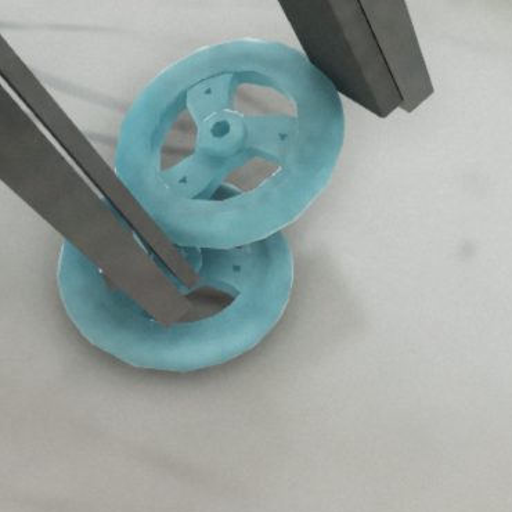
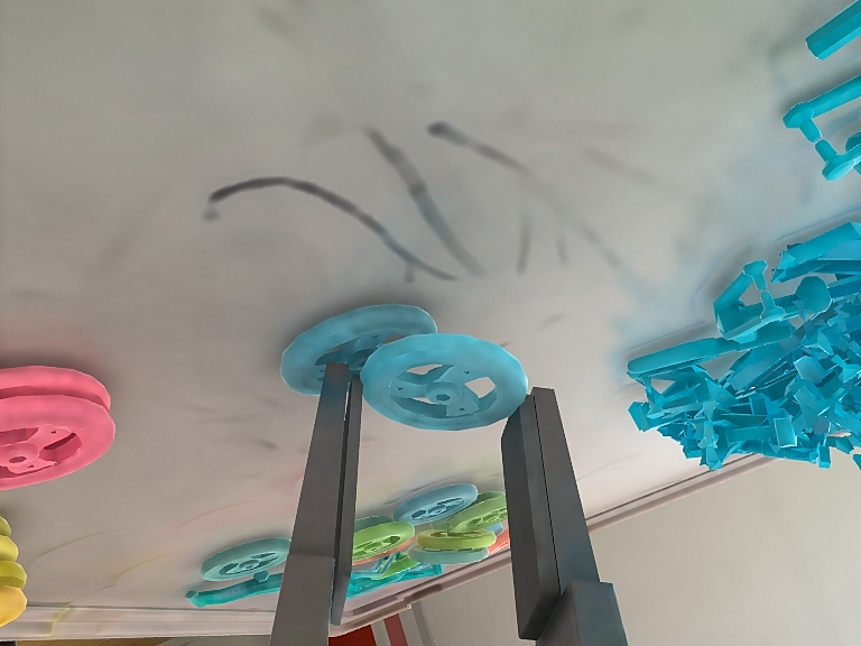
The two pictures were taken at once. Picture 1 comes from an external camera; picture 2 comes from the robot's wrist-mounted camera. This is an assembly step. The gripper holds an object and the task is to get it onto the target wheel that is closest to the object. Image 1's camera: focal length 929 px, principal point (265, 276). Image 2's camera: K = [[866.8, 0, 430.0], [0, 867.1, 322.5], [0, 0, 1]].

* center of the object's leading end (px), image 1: (233, 150)
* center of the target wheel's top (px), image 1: (175, 255)
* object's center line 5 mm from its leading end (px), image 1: (220, 128)
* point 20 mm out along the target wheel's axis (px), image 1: (172, 146)
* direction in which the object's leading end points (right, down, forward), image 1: [0.29, 0.43, 0.86]
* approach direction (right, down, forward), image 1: [-0.06, 0.59, 0.81]
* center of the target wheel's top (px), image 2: (363, 363)
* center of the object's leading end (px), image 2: (443, 373)
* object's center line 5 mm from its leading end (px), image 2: (443, 397)
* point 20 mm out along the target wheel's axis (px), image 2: (394, 462)
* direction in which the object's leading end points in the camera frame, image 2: [0.04, -0.83, 0.56]
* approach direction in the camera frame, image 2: [-0.31, -0.86, 0.40]
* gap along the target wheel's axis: 7.5 mm
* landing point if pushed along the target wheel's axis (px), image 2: (431, 338)
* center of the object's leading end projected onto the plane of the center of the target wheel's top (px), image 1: (231, 188)
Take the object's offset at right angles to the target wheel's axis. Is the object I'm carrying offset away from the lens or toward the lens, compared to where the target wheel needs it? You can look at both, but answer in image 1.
It's offset away from the lens.
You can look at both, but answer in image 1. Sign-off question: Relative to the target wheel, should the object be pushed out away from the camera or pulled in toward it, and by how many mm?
In toward the camera, 11.5 mm
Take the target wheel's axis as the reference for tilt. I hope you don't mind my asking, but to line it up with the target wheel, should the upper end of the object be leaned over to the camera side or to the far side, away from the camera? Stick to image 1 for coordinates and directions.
Far side
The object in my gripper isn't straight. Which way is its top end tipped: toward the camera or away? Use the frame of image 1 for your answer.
Toward the camera.
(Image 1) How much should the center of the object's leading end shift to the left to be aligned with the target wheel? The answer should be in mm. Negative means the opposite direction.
7.3
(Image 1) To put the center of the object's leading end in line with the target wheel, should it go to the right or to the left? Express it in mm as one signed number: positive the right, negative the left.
-7.3
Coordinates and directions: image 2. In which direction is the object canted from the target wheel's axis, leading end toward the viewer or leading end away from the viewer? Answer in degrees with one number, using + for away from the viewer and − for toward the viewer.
12
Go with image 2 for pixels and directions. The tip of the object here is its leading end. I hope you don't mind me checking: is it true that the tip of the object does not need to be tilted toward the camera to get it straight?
No
